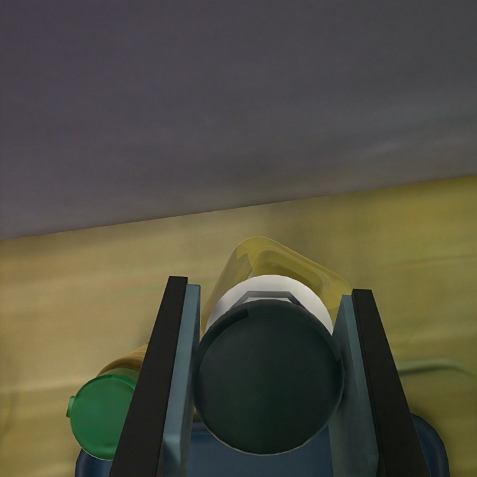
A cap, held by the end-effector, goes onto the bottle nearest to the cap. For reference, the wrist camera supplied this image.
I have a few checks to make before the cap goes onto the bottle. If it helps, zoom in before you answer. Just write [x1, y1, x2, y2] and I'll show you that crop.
[160, 257, 380, 477]
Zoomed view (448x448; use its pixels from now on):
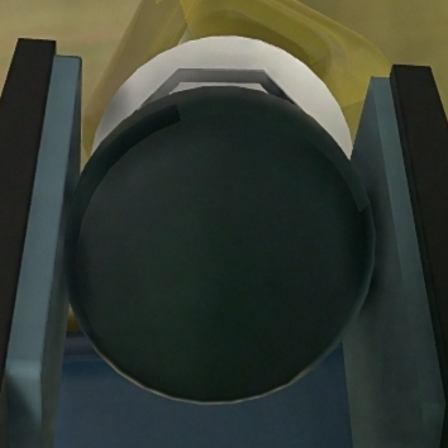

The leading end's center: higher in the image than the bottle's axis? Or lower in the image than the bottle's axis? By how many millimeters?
lower, 4.2 mm
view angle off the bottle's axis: 8°

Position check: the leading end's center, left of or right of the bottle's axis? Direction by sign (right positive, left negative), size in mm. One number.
-0.1
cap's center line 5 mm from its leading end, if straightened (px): (213, 241)
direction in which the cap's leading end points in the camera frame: [0.00, -0.03, 1.00]

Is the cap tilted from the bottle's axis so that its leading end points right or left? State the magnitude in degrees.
left, 5°
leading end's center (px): (215, 232)
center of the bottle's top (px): (219, 177)
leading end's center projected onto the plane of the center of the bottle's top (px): (218, 213)

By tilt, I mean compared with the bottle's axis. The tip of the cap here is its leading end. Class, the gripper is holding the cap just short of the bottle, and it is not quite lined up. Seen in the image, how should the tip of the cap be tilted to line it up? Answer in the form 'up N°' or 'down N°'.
down 4°

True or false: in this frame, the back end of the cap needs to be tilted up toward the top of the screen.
True
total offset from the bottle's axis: 4.2 mm
